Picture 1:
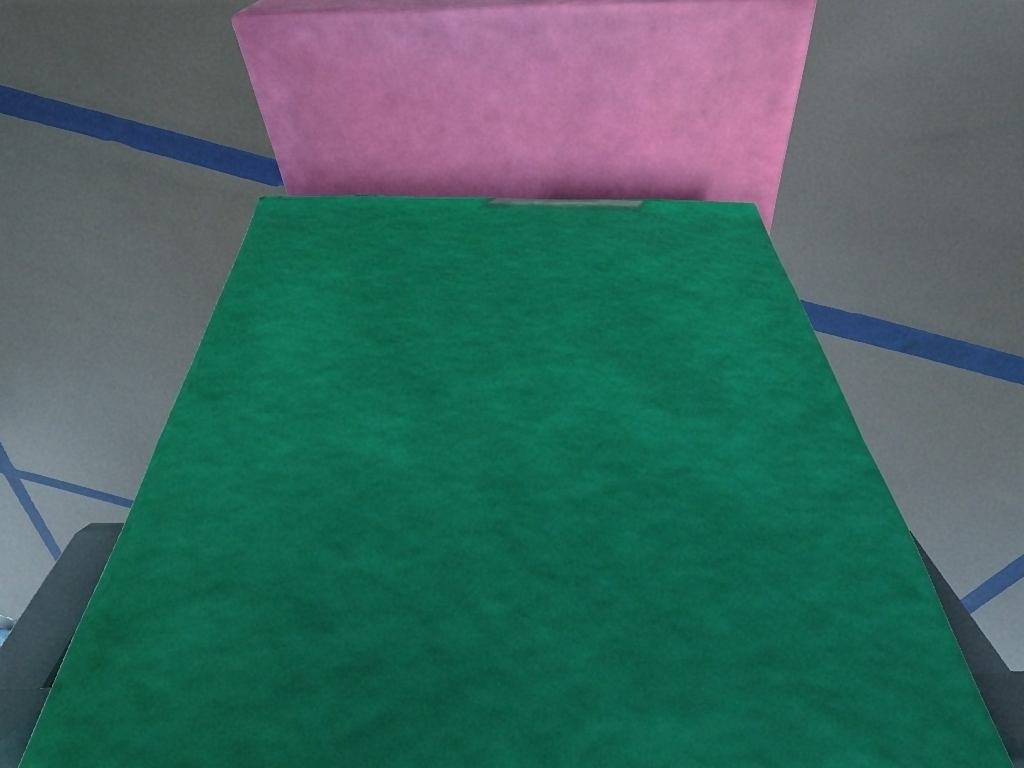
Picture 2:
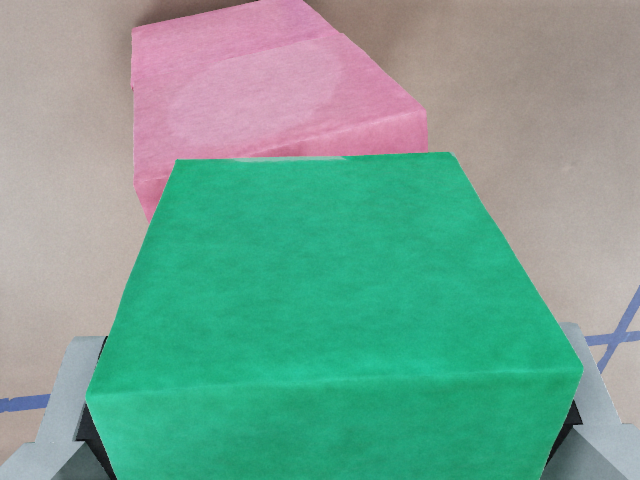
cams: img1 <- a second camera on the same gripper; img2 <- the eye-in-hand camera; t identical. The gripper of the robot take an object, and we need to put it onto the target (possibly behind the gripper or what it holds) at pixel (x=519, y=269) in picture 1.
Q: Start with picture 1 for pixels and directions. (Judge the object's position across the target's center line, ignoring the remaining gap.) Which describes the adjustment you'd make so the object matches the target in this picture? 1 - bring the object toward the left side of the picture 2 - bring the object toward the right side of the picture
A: 1

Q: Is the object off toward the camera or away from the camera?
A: away from the camera

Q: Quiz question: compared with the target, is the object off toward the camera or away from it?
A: Away from it

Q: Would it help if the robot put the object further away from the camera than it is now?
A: No

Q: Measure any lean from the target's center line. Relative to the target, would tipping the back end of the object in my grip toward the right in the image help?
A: No

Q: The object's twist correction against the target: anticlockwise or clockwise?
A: The twist correction is anticlockwise.

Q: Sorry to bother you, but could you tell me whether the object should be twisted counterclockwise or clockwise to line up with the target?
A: Counterclockwise

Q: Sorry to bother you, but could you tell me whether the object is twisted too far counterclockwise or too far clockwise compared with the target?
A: Clockwise
